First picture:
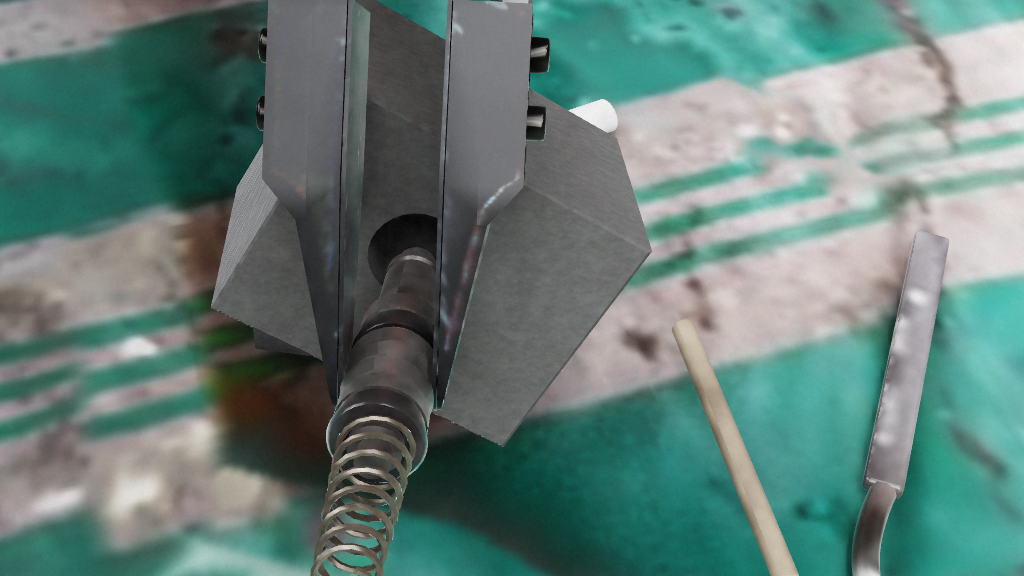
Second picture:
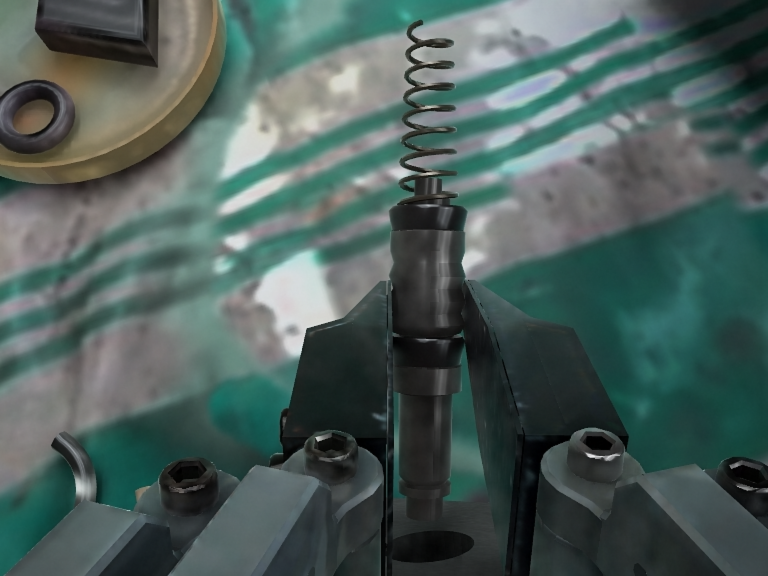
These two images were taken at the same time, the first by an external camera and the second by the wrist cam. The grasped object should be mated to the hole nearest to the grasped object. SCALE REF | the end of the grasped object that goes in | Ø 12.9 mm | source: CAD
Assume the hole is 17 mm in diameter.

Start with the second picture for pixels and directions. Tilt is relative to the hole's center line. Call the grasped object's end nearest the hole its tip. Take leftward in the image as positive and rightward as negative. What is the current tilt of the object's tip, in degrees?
7°
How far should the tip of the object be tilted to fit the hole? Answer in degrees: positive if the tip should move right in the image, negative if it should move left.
+7°
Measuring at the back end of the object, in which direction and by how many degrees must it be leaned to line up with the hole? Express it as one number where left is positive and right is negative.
+7°
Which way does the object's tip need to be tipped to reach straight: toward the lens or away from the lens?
Toward the lens, by 2°.
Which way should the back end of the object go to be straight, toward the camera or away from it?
Away from the camera, by 2°.
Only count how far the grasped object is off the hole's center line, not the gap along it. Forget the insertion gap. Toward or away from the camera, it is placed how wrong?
Too much toward the camera
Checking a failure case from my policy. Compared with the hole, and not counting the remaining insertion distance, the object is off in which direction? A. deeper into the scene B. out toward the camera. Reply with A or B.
B
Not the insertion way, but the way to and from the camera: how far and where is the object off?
1.7 mm too close to the camera
